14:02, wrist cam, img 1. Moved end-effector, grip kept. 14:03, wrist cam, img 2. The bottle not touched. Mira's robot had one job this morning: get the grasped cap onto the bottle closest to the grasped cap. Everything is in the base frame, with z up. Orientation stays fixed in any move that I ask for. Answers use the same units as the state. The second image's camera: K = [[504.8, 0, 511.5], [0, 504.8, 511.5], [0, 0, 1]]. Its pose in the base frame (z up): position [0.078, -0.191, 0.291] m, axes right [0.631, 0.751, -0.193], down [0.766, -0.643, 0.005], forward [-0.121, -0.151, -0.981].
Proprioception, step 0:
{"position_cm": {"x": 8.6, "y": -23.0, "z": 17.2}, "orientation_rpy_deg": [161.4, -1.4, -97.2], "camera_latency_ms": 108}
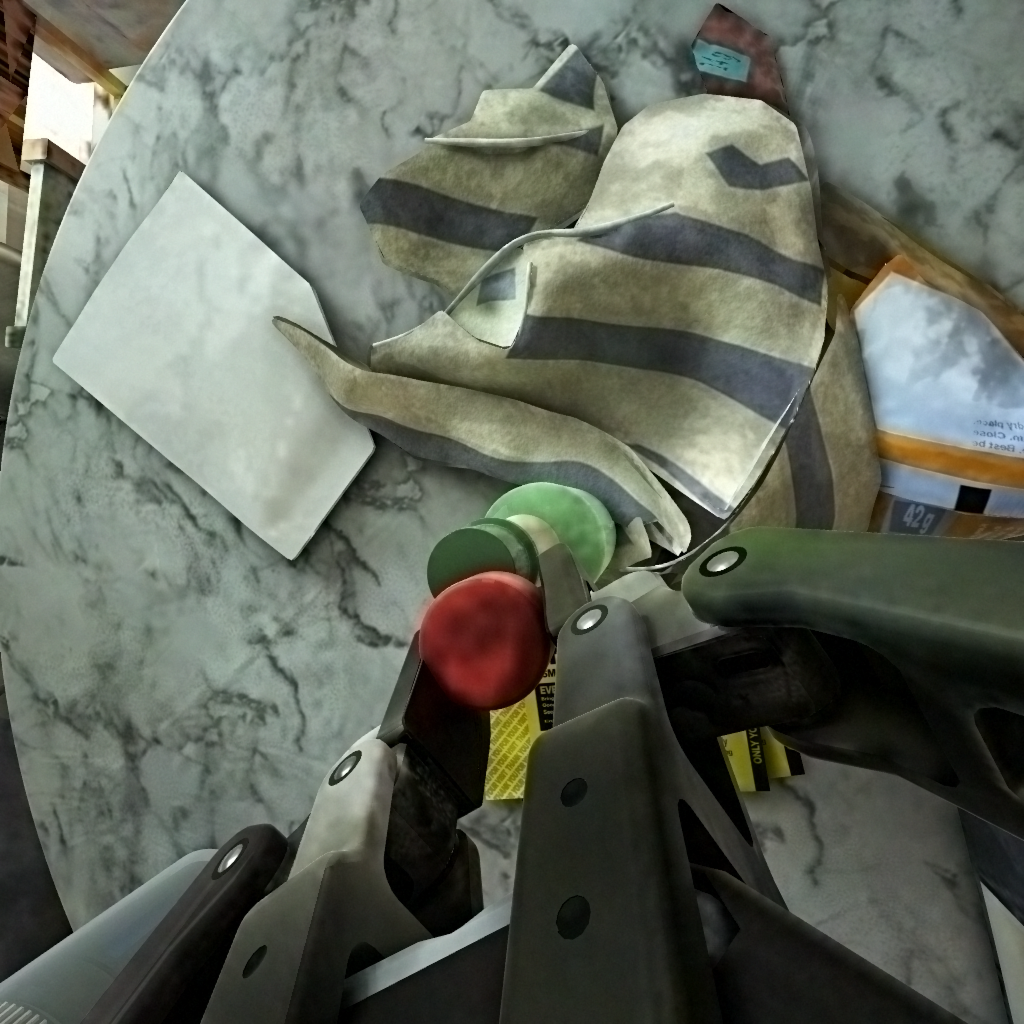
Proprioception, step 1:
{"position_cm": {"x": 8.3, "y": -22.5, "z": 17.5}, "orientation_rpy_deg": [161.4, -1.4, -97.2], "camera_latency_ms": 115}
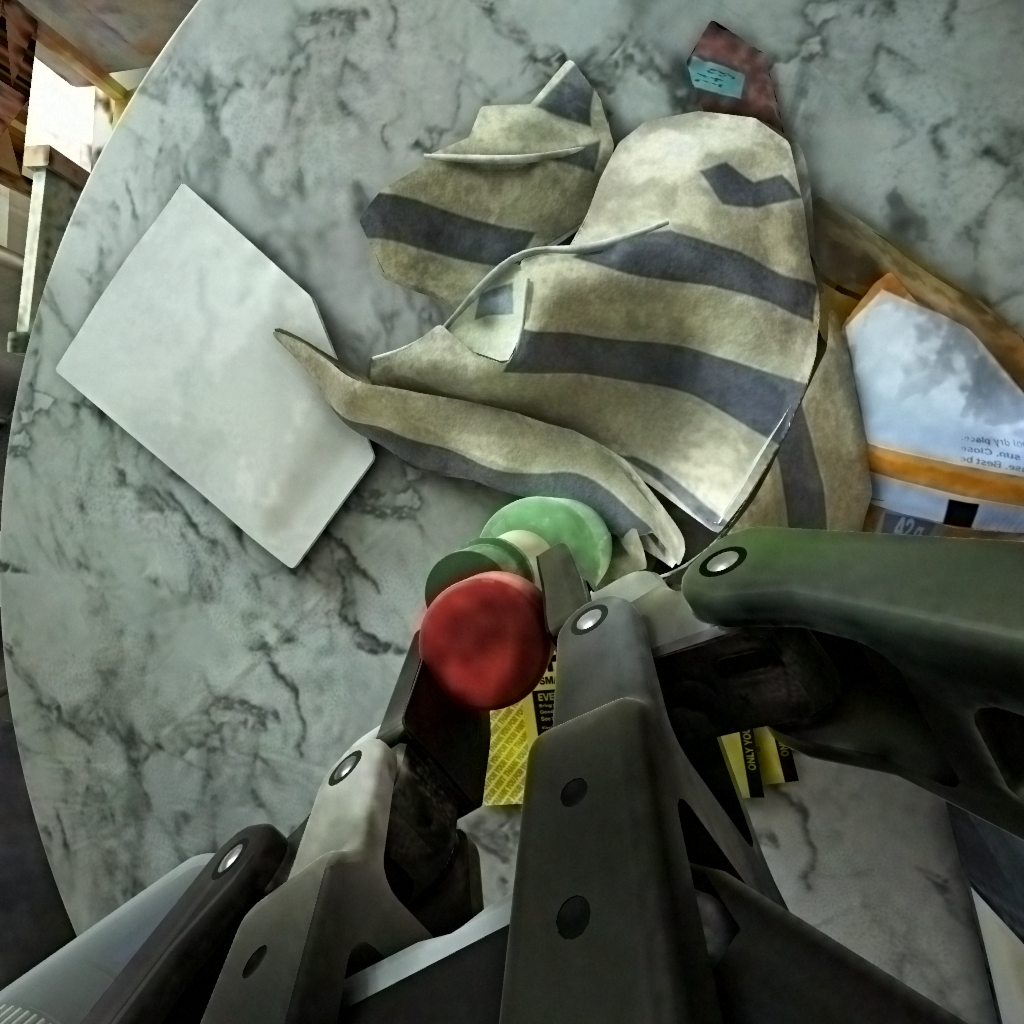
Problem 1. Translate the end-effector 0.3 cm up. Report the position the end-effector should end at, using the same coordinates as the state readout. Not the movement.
{"x": 8.3, "y": -22.5, "z": 17.8}
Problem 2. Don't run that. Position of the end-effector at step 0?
{"x": 8.6, "y": -23.0, "z": 17.2}
